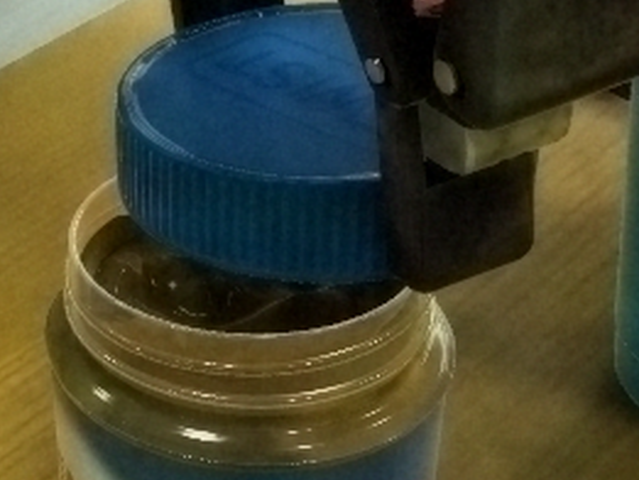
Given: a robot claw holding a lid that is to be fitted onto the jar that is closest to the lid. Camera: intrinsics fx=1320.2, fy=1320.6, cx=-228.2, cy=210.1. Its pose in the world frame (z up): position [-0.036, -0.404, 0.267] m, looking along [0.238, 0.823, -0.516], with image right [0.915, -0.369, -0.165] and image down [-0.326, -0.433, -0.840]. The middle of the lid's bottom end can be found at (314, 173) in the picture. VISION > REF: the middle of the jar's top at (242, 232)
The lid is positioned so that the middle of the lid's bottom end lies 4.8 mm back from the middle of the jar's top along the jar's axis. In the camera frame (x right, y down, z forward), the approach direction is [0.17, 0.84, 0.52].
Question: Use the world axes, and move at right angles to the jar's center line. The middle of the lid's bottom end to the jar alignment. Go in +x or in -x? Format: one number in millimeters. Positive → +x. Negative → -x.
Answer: -18
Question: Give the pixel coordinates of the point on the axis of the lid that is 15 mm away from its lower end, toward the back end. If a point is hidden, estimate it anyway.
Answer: (317, 103)
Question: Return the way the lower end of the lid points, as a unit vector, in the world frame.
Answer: [0.01, -0.02, -1.00]
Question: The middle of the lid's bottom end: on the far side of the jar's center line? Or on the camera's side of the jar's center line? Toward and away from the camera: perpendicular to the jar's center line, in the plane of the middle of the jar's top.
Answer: Far side
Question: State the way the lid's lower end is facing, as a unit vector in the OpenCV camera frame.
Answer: [0.18, 0.84, 0.51]
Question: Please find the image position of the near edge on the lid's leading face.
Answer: (315, 284)
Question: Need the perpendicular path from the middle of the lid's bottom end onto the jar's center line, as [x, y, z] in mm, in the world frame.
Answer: [-18.3, -2.4, 0.0]
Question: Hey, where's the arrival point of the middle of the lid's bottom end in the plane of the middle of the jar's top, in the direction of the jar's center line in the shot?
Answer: (313, 194)
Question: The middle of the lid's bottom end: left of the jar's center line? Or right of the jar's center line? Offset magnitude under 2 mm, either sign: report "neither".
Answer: Right
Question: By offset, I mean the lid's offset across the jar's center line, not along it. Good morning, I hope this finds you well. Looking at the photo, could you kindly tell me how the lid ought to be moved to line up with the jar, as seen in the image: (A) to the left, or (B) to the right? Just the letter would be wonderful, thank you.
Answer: A
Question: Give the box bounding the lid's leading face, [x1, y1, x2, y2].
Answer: [117, 85, 534, 283]
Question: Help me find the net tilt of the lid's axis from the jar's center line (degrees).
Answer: 1°
